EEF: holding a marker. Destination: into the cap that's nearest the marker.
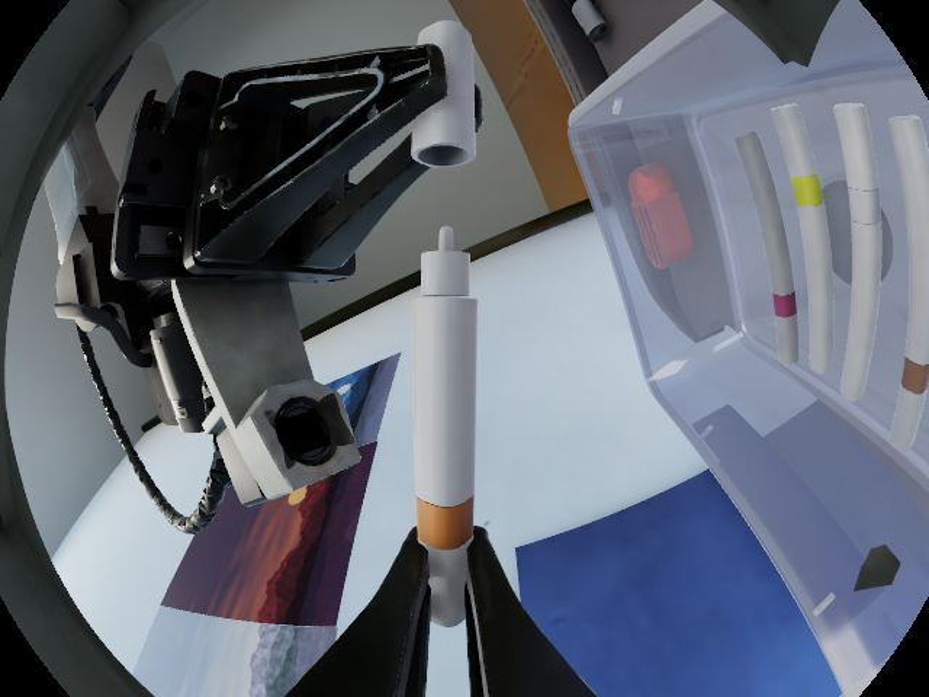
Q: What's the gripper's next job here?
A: Shift the marker 1 mm to the left and 2 mm toward the viewer. Then guide it straight in.
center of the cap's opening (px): (443, 156)
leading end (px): (446, 226)
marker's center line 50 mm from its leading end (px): (445, 453)
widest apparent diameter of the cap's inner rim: 52 px
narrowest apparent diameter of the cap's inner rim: 20 px
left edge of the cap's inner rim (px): (417, 156)
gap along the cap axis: 15 mm
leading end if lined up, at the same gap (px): (443, 223)
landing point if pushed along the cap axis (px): (446, 160)
